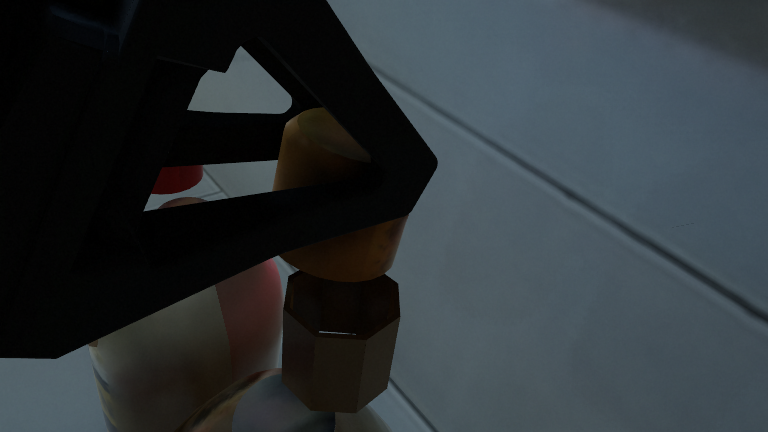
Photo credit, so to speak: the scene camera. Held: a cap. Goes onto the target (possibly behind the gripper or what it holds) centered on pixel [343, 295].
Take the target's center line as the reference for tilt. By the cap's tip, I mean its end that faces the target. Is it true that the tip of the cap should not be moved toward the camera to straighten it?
Yes
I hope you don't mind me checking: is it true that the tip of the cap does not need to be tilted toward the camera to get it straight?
Yes
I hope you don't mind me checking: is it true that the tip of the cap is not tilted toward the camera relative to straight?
No
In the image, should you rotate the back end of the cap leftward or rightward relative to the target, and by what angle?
Leftward, 9.6°
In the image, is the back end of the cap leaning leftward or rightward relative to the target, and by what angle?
Rightward, 9.6°
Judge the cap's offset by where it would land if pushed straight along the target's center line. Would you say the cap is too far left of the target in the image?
Yes
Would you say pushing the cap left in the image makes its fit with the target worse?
Yes
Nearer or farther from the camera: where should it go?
nearer
